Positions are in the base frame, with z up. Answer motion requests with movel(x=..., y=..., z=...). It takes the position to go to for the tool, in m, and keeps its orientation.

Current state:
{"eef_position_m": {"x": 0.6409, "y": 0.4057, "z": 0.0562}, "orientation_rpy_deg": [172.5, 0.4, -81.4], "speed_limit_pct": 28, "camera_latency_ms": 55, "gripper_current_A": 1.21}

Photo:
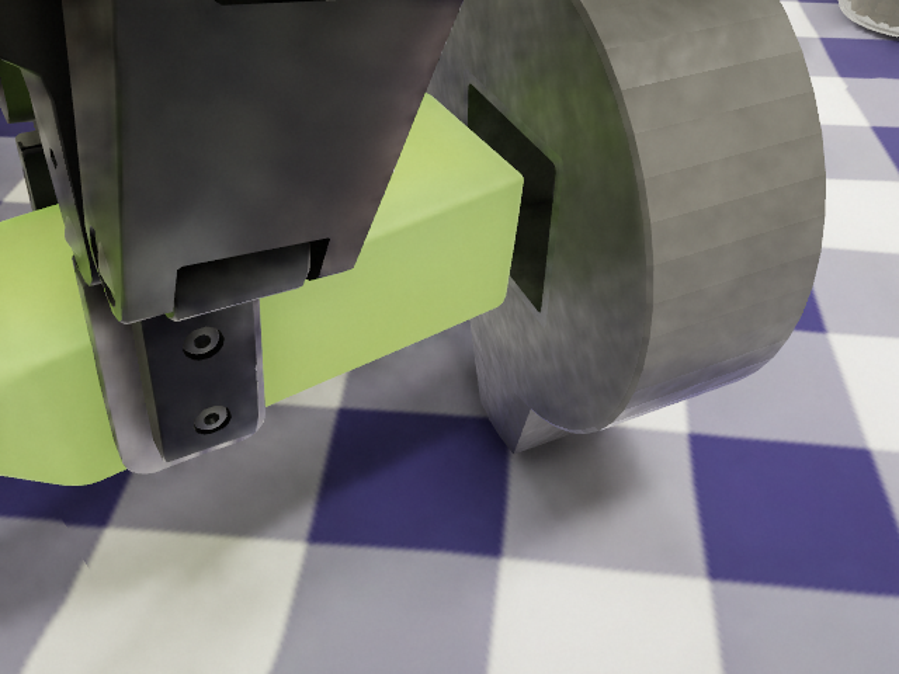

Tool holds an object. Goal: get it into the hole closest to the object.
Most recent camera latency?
55 ms

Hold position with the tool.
movel(x=0.6409, y=0.4057, z=0.0562)
